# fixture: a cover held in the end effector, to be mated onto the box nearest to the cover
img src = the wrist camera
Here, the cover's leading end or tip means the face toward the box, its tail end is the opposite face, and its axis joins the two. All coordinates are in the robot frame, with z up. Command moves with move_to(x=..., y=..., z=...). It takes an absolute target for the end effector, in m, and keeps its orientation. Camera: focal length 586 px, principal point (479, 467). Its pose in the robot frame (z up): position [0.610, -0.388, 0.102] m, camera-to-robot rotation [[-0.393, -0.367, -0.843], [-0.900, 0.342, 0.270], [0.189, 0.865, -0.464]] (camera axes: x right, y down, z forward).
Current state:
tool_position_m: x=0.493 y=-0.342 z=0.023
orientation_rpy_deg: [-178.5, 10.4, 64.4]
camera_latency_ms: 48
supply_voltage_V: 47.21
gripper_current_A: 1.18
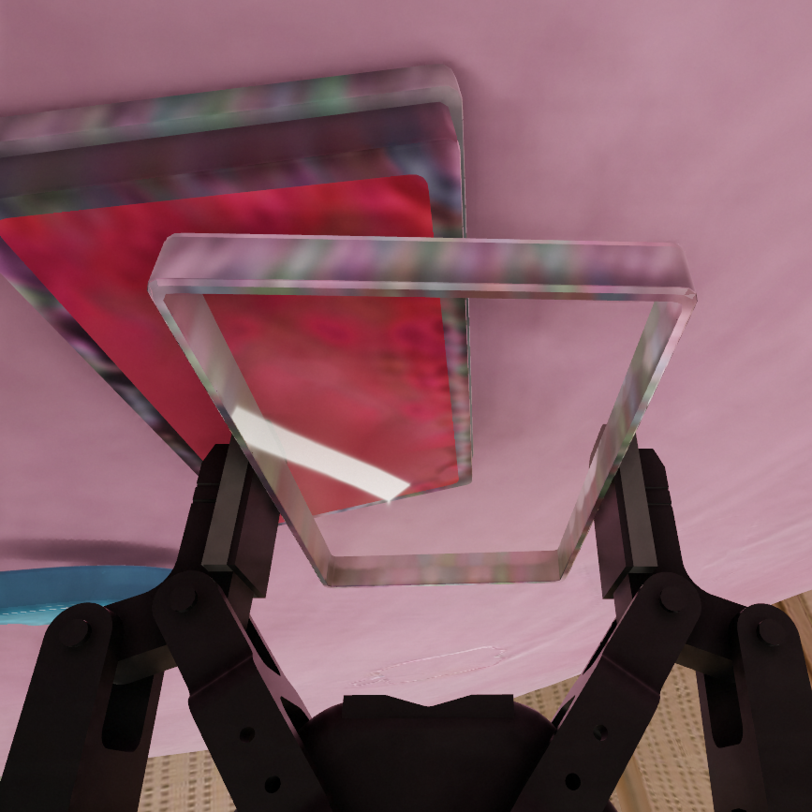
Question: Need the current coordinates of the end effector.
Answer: x=0.493 y=-0.342 z=0.023

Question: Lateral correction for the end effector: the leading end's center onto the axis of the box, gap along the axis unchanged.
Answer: move_to(x=0.512, y=-0.321, z=0.023)

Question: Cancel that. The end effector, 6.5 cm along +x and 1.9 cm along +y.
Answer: move_to(x=0.558, y=-0.323, z=0.023)
